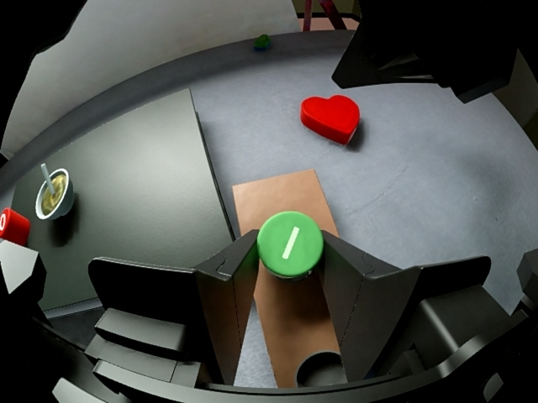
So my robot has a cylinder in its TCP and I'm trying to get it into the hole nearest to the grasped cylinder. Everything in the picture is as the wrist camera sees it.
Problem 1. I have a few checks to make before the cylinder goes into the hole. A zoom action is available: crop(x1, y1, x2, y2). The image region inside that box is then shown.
crop(220, 190, 340, 310)
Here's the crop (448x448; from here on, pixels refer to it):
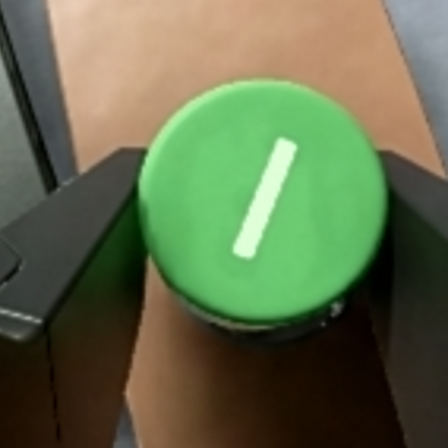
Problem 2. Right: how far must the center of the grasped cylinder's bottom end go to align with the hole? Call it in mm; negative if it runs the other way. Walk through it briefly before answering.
Bottom at [249, 231], hole at [267, 243]
Gap along the axis ≈ 3.3 mm
Pushed straight in, it lands at [248, 237]
Its miss has a component of 19.6 px left
Scale that way ≈ 6.8 px/mm
Offset = 19.6 / 6.8 = 2.9 mm
=> 2.9
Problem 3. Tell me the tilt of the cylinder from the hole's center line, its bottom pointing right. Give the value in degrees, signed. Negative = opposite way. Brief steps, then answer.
Bottom at [249, 231]
20 mm back along its center line: [259, 209]
If it were straight, that would be at [258, 194]
The difference has a component of 0.6 px right
At about 8.29 px/mm, that's 0.6 / 8.29 = 0.1 mm
Its rear end leans asin(0.1 / 20) = 0° that way
=> 0
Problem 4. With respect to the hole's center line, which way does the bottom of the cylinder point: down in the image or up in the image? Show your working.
Bottom at [249, 231]
20 mm back along its center line: [259, 209]
If it were straight, that would be at [258, 194]
The difference has a component of 15.1 px down in the image
At about 7.94 px/mm, that's 15.1 / 7.94 = 1.9 mm
Its rear end leans asin(1.9 / 20) = 5° that way, so its bottom points up in the image
=> Up
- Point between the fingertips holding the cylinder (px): [241, 187]
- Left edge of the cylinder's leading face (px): [150, 232]
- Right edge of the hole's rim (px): [365, 240]
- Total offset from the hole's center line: 3.1 mm
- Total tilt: 5 degrees
